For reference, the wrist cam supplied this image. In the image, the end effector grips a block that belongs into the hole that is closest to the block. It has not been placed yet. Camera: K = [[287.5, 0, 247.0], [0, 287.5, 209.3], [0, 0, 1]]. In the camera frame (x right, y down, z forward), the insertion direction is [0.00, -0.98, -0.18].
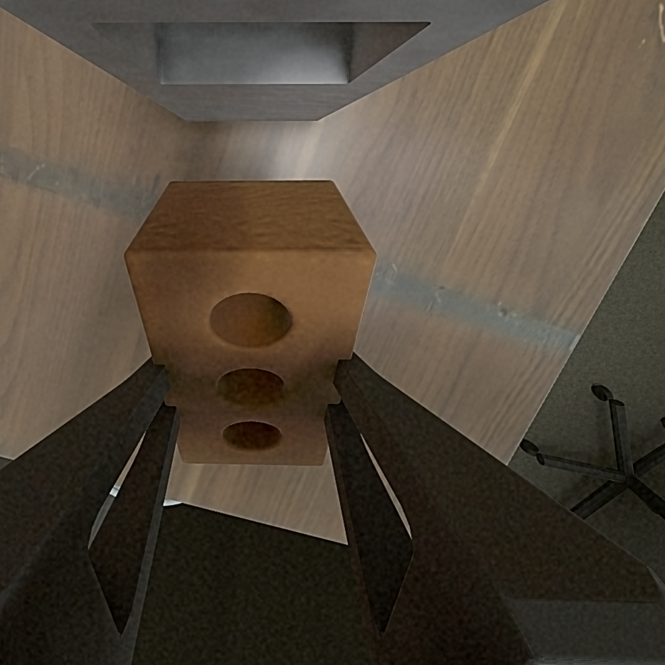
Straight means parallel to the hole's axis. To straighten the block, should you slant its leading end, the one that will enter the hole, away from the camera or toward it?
away
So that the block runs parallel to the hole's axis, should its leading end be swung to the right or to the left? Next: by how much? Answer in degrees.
0°
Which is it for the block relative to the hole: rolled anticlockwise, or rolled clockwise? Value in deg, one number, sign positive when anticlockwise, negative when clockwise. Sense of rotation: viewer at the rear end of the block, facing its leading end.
+2
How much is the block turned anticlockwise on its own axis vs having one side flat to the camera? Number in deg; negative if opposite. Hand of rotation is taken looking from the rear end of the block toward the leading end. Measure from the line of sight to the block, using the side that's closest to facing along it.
+1
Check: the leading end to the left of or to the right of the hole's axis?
left
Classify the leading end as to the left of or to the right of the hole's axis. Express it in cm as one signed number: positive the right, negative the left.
-0.16
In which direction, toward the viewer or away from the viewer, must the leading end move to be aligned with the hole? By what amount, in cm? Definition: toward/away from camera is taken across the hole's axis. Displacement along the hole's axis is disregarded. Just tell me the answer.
0.56 cm toward
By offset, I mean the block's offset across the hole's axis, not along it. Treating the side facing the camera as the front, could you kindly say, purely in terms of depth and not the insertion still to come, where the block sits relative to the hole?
Behind it
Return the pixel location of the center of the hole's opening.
(256, 62)
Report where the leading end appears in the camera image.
(250, 207)
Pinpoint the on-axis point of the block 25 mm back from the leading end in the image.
(250, 278)
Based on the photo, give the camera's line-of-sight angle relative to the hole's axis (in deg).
73
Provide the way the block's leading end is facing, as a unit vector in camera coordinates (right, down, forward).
[-0.02, -0.87, -0.49]
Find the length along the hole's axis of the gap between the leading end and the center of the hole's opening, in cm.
3.43
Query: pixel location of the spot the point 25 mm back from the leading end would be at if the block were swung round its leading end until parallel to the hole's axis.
(250, 295)
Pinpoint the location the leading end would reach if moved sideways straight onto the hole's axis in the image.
(256, 211)
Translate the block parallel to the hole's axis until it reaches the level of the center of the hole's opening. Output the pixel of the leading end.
(249, 69)
